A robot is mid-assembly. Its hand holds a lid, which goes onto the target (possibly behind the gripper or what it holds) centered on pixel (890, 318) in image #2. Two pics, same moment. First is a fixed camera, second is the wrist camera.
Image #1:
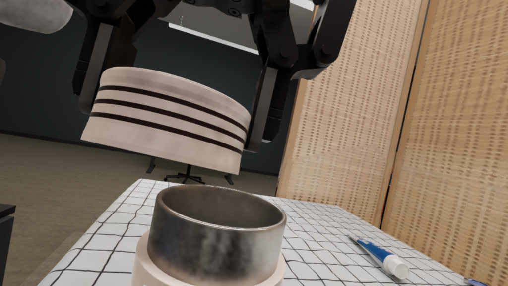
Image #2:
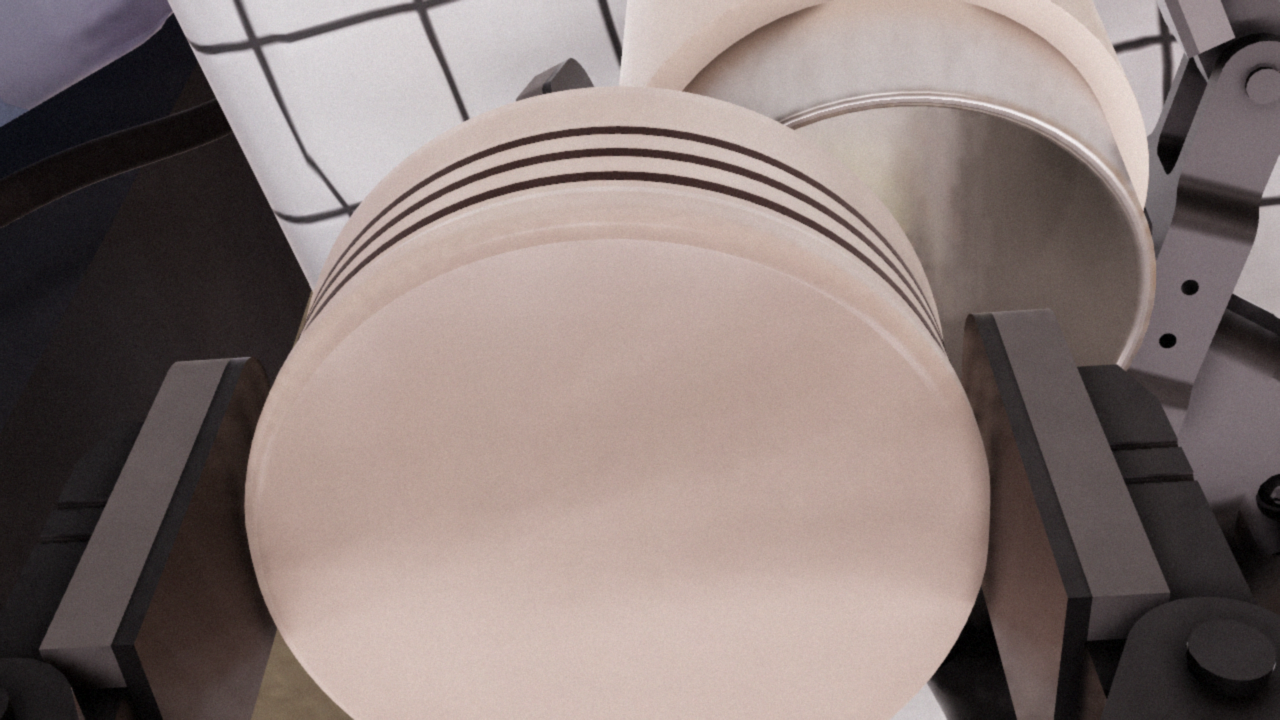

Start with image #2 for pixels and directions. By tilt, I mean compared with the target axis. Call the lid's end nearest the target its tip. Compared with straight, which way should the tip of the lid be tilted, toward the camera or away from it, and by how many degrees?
Toward the camera, 9.6°
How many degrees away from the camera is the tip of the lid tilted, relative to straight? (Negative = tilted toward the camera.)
9.6°
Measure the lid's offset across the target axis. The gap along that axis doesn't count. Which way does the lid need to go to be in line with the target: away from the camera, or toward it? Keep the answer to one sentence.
It needs to go away from the camera.
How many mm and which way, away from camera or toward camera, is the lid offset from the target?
3.4 mm toward the camera.
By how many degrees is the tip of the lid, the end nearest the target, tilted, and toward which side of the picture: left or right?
2.2° to the left
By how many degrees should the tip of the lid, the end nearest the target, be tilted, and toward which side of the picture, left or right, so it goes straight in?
2.2° to the right
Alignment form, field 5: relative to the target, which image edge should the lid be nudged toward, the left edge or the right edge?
Right edge
